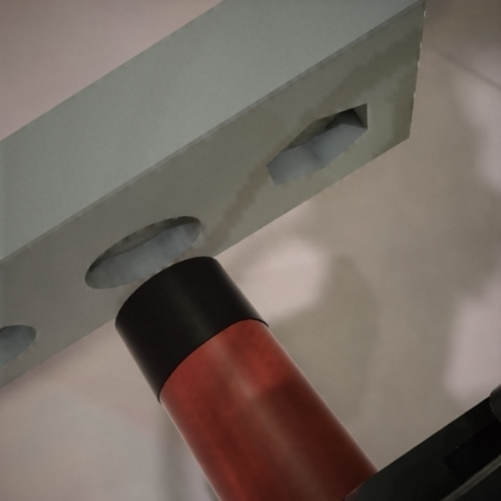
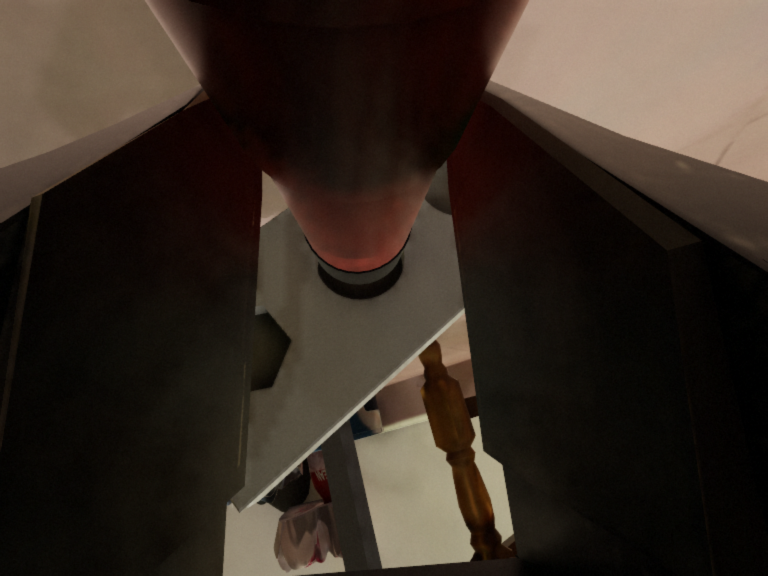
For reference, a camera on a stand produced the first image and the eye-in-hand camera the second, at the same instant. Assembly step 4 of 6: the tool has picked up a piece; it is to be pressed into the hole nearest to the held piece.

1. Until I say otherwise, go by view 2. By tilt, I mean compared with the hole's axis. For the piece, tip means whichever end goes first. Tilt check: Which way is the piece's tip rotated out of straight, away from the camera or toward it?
The tip is rotated 11° away from the camera.
